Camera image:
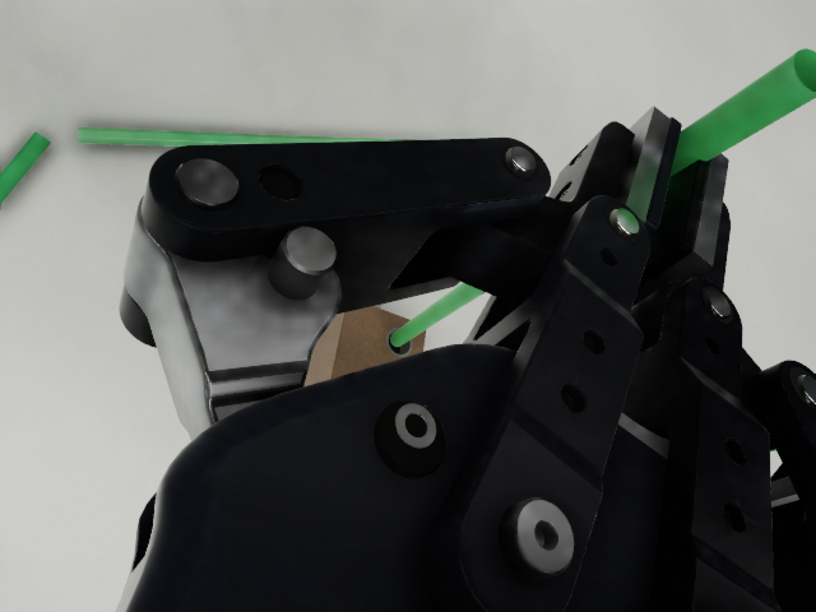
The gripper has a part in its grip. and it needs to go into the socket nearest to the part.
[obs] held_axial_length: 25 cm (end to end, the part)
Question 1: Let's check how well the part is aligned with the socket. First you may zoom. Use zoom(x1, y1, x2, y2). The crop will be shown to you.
zoom(330, 280, 460, 410)
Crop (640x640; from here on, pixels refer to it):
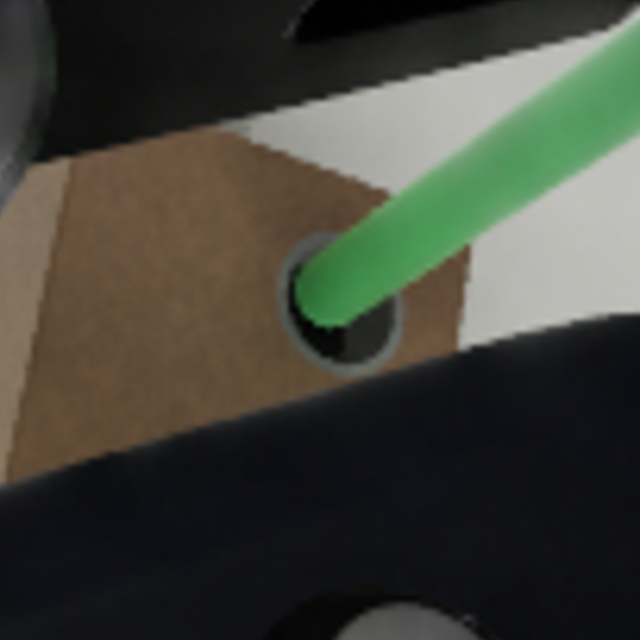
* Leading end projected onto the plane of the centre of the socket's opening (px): [317, 296]
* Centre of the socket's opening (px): [341, 303]
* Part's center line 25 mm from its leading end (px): [395, 248]

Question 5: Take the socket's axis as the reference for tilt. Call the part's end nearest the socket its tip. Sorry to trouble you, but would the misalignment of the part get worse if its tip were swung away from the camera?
Yes

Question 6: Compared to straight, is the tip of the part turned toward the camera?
No
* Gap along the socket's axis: 2.5 mm
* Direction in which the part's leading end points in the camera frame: [-0.28, 0.22, 0.93]

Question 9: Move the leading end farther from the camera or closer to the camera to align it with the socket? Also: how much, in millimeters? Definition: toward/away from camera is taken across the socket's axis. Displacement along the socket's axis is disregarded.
2.4 mm farther

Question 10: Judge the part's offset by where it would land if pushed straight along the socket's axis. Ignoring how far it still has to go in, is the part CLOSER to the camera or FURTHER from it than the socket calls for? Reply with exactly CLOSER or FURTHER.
CLOSER

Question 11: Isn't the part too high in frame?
Yes
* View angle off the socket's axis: 33°
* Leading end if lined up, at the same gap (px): [352, 298]
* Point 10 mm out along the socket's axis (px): [388, 283]
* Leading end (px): [329, 291]
